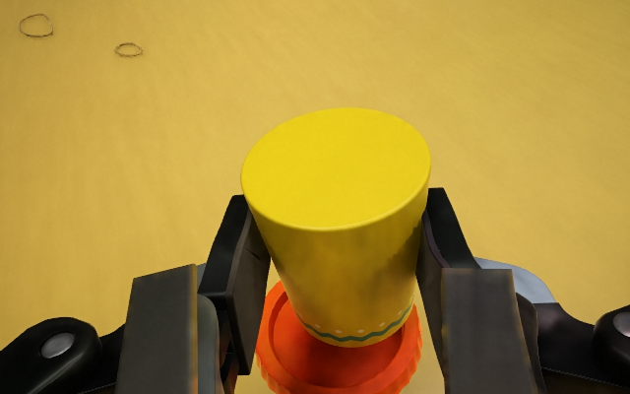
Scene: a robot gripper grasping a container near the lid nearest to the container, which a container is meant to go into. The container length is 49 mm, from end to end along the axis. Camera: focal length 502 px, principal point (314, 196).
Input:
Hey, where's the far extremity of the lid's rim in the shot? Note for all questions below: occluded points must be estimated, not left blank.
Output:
(329, 268)
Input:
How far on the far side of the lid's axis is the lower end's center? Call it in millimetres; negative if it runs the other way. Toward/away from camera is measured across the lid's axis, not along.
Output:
3.7
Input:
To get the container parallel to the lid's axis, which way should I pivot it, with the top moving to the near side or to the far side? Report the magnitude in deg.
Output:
Near side, 1°
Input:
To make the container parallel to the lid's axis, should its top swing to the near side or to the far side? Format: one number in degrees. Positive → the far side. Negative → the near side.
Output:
-1
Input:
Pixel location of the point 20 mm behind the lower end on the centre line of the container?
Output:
(346, 247)
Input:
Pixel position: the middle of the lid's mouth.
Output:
(335, 322)
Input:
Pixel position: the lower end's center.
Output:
(352, 293)
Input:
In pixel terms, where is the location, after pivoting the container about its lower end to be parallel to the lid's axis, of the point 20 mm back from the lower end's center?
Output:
(348, 247)
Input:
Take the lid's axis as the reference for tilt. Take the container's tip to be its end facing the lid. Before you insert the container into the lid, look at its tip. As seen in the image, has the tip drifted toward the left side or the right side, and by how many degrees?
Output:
The right side, 2 degrees
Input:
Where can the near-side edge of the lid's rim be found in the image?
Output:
(342, 386)
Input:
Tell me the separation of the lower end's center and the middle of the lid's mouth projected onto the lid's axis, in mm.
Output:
7.6 mm
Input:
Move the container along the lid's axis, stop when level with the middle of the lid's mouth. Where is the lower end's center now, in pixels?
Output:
(354, 308)
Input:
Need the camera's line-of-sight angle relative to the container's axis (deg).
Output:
36°
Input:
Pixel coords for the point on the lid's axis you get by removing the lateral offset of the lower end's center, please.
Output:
(333, 307)
